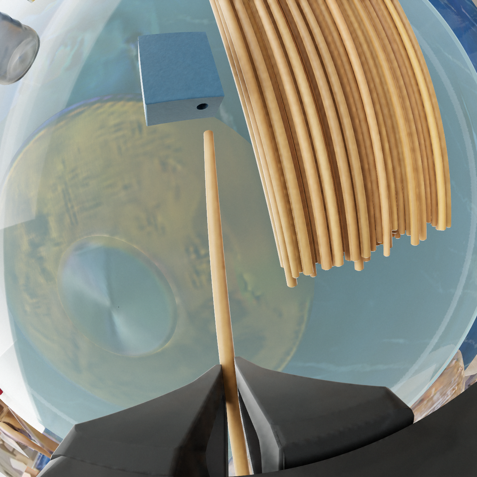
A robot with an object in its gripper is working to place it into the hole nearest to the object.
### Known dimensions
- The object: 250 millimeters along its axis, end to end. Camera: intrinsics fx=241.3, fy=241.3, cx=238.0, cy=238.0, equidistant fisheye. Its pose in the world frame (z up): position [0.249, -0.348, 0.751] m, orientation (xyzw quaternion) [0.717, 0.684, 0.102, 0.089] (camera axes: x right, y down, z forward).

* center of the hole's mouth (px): (202, 106)
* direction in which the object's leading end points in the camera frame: [-0.10, -0.96, 0.26]
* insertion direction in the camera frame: [-0.24, -0.97, -0.04]
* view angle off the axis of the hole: 60 deg
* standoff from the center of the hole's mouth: 15 mm
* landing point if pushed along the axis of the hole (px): (202, 110)

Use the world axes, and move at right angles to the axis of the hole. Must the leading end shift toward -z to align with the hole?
no

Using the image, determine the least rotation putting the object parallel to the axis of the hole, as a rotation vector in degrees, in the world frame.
[-5, 17, 7]

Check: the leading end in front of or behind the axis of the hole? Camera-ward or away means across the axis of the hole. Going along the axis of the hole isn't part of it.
behind

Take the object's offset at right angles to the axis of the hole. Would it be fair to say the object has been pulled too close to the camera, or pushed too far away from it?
pushed

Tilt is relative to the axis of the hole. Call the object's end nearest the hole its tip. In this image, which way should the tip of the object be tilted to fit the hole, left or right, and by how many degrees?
Left, 8 degrees

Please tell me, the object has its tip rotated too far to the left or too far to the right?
Too far to the right.

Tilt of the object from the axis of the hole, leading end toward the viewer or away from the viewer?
away

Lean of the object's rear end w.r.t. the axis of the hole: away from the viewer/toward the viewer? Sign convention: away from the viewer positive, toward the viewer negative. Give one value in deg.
-17

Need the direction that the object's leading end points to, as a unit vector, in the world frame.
[-0.86, -0.05, -0.51]
